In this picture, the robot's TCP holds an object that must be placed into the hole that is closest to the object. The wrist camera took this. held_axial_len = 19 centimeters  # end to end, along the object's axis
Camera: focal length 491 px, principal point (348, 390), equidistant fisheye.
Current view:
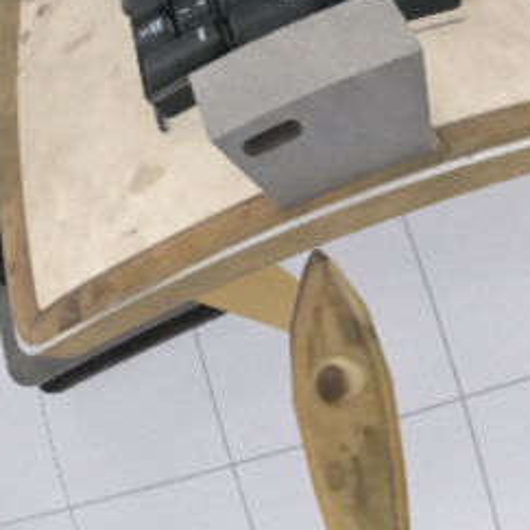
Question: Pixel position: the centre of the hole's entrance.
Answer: (272, 138)

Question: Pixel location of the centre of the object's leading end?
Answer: (317, 251)

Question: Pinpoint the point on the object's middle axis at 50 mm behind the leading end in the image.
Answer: (355, 460)

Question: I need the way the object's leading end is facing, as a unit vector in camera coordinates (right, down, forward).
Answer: [-0.18, -0.97, 0.18]

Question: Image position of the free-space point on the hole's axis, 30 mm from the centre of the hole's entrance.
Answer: (309, 235)

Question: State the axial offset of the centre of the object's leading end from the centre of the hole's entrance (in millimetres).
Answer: 35 mm

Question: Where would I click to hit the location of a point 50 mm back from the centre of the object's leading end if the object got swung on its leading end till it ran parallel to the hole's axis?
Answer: (390, 449)

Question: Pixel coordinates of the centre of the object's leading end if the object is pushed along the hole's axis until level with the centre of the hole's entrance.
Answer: (274, 139)

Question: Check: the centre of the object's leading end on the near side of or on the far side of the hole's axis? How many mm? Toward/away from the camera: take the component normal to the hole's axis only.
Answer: 0 mm

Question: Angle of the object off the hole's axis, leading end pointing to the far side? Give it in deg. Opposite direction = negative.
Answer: +8

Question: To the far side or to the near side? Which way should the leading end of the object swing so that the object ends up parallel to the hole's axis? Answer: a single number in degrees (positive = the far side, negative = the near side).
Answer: -8
